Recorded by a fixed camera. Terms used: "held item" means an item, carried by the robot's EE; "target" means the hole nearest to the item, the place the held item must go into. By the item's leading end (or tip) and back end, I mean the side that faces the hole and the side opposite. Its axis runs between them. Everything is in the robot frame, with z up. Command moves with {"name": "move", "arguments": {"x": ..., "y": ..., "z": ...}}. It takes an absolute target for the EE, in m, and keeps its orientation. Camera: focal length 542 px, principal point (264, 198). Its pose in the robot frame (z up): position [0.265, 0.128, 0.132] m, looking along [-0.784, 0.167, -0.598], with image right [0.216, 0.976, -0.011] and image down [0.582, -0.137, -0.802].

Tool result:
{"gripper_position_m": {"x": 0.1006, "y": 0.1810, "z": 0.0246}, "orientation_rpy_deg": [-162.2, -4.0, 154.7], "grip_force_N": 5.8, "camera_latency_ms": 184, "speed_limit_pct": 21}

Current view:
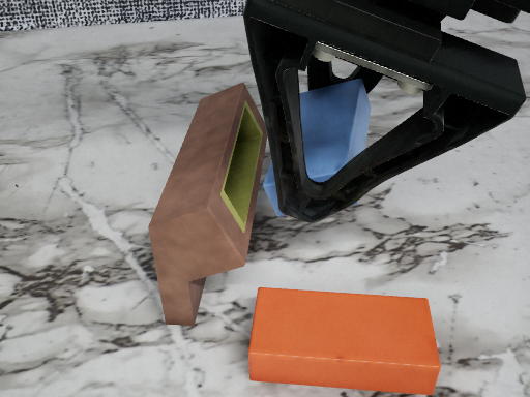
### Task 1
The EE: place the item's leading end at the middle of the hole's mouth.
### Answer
{"name": "move", "arguments": {"x": 0.0951, "y": 0.1659, "z": 0.0194}}
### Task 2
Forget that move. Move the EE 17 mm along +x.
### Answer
{"name": "move", "arguments": {"x": 0.1176, "y": 0.1810, "z": 0.0246}}
